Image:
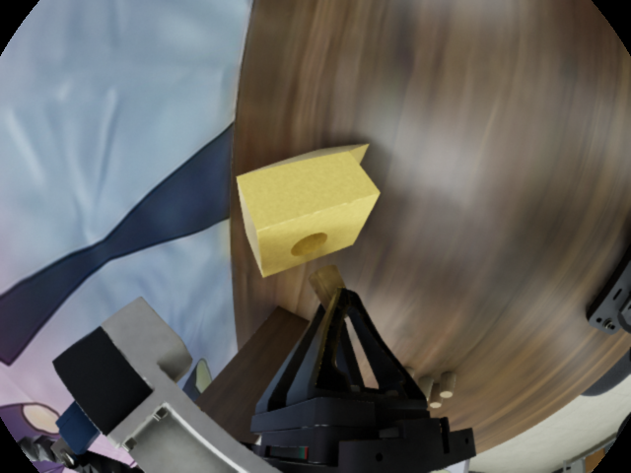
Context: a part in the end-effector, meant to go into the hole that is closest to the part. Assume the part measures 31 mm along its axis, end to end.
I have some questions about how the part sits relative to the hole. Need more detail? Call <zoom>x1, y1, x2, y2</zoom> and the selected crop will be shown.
<zoom>250, 210, 350, 310</zoom>
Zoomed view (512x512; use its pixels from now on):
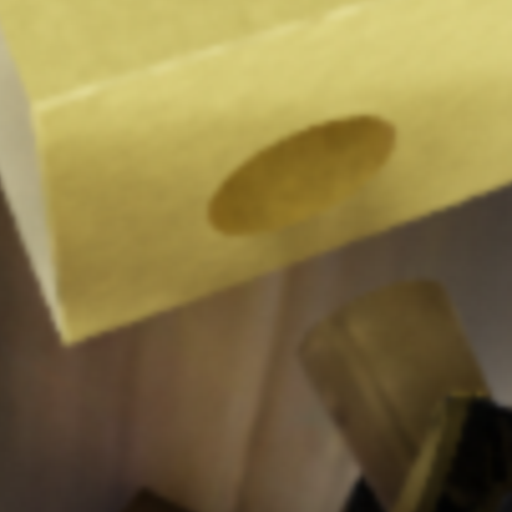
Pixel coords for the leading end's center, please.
x=370, y=325
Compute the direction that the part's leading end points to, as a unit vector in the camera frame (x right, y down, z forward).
[-0.41, -0.77, 0.48]
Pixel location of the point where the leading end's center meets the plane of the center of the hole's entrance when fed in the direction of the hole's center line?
x=323, y=234
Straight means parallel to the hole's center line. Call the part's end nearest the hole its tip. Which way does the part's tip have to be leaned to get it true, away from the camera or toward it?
Toward
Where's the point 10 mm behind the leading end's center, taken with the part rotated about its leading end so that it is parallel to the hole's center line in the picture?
x=406, y=394
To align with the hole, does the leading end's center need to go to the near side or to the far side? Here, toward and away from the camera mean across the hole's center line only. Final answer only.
Near side
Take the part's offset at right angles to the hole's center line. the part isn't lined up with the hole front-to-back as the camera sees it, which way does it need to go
forward, toward the camera
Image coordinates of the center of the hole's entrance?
x=303, y=178
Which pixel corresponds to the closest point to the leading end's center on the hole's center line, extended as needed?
x=355, y=278
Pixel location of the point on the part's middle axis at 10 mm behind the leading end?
x=405, y=393
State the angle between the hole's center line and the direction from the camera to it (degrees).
66.7
